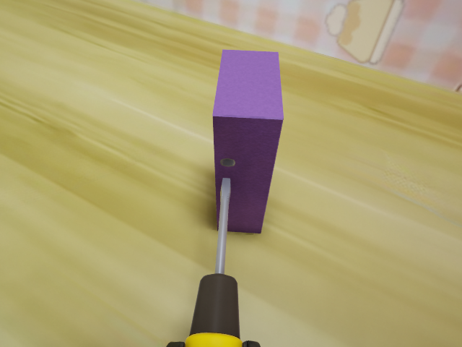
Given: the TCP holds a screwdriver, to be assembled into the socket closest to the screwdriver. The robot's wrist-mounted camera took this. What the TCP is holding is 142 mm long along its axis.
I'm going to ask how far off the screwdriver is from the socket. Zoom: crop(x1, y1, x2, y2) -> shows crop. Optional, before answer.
crop(180, 130, 300, 250)
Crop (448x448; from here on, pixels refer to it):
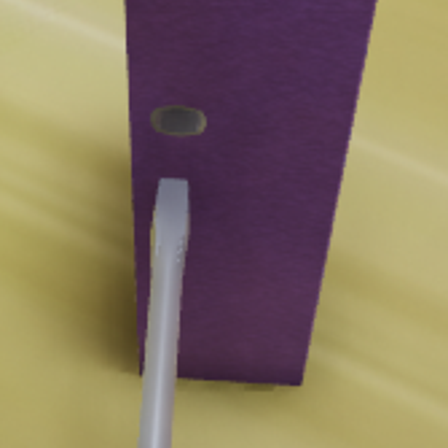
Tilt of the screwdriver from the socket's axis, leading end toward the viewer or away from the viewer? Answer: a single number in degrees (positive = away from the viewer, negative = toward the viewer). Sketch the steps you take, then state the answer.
Leading end at [173, 180]
20 mm back along its center line: [163, 322]
If it were straight, that would be at [161, 325]
The difference has a component of 2.9 px toward the viewer
At about 4.85 px/mm, that's 2.9 / 4.85 = 0.6 mm
Its tail end leans asin(0.6 / 20) = 2° that way, so its leading end points away from the viewer
So: 2
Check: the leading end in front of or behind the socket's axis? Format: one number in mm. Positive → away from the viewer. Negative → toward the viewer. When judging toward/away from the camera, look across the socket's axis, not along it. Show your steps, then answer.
Leading end at [173, 180], socket at [178, 121]
Gap along the axis ≈ 6.3 mm
Pushed straight in, it lands at [177, 140]
Its miss has a component of 19.5 px away from the viewer
Scale that way ≈ 5.39 px/mm
Offset = 19.5 / 5.39 = 3.6 mm
So: 3.6
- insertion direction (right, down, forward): [0.06, -0.77, 0.64]
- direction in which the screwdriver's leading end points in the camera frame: [0.05, -0.75, 0.66]
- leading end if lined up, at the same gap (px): [174, 161]
